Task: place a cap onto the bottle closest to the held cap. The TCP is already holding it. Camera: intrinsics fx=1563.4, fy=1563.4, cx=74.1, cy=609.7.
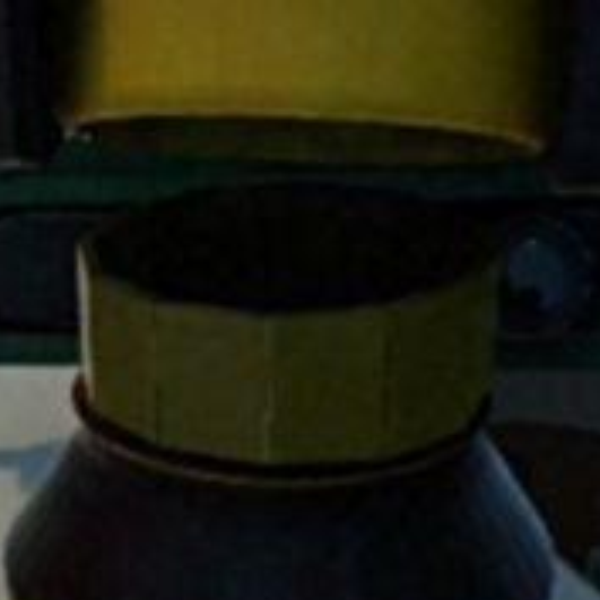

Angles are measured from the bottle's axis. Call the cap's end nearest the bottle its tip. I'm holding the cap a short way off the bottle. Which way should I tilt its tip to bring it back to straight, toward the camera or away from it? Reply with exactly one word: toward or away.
away
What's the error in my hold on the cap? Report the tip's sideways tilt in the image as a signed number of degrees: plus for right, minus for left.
-2°
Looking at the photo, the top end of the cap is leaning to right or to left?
right
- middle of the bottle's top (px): (285, 241)
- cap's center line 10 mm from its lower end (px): (306, 17)
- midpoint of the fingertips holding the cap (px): (295, 51)
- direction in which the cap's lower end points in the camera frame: [-0.05, 0.98, 0.20]
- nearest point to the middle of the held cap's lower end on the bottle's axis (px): (289, 143)
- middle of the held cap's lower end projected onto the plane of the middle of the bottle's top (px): (293, 242)
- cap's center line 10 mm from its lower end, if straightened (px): (302, 17)
